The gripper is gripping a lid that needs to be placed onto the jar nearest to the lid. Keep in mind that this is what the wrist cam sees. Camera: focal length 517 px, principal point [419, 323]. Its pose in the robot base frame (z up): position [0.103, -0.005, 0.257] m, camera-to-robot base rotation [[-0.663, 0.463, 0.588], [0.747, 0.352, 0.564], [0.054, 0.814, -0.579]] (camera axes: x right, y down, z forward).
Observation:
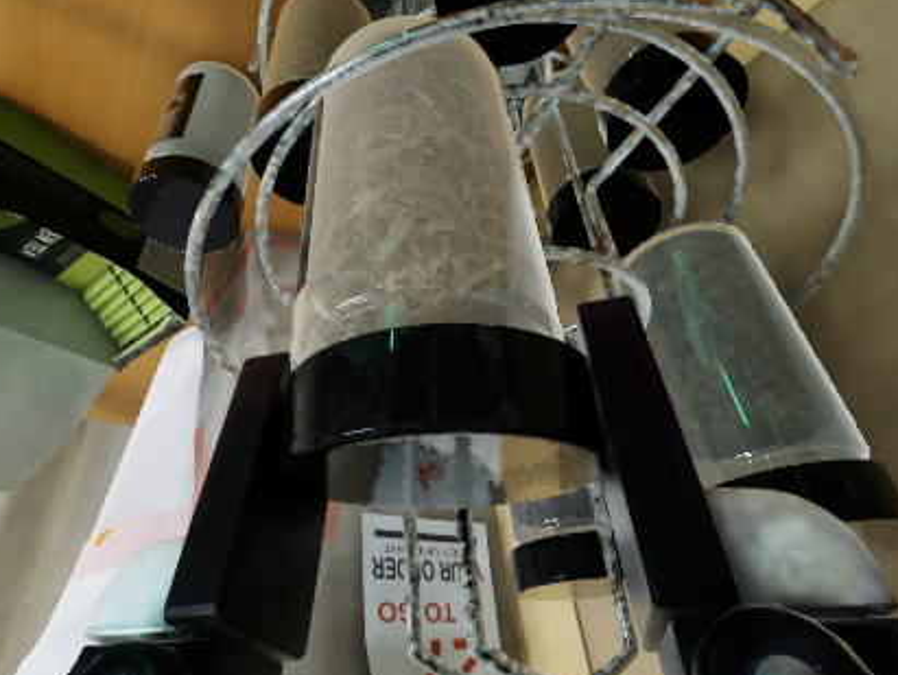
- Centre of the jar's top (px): [428, 375]
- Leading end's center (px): [441, 395]
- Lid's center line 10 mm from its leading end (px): [443, 461]
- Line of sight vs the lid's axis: 68°
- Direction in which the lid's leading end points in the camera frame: [-0.02, -0.87, 0.49]
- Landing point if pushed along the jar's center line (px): [439, 375]
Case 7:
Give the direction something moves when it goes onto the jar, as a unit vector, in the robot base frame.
[0.00, 0.00, -1.00]
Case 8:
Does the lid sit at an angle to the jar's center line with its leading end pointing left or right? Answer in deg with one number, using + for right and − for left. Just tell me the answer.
2
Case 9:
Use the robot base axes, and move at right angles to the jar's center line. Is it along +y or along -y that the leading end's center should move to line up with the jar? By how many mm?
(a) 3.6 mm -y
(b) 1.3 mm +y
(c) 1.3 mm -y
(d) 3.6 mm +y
c
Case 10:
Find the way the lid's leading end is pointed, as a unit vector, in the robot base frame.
[-0.10, -0.04, -0.99]
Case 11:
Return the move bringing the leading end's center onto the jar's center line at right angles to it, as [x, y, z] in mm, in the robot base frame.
[1.1, -1.3, 0.0]
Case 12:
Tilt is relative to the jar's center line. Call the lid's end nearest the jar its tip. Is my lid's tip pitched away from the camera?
No.
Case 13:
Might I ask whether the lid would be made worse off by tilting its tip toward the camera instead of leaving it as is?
Yes
